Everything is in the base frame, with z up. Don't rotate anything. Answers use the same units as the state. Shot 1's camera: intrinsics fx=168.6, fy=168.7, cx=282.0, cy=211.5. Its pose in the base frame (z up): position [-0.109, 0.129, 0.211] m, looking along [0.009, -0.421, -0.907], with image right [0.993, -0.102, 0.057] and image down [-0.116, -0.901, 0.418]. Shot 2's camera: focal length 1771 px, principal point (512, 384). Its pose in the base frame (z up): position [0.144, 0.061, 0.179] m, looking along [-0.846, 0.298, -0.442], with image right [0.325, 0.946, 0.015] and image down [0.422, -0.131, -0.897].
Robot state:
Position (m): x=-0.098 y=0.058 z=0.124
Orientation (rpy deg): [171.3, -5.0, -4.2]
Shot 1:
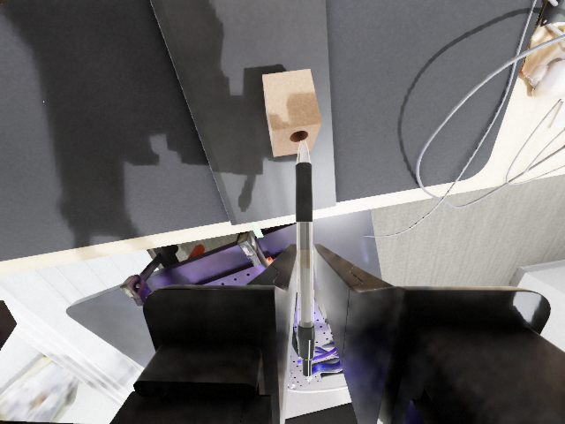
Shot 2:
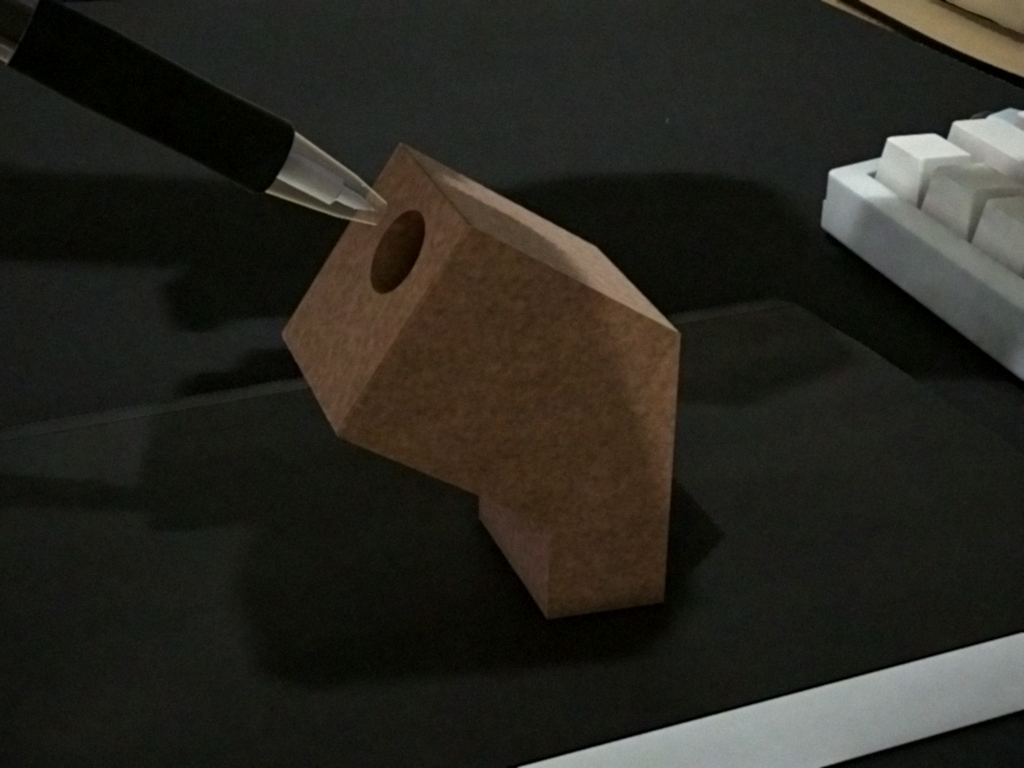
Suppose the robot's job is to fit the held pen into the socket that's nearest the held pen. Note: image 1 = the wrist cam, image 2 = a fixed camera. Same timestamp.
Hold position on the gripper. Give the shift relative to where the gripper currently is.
x=0.000 y=0.000 z=0.000
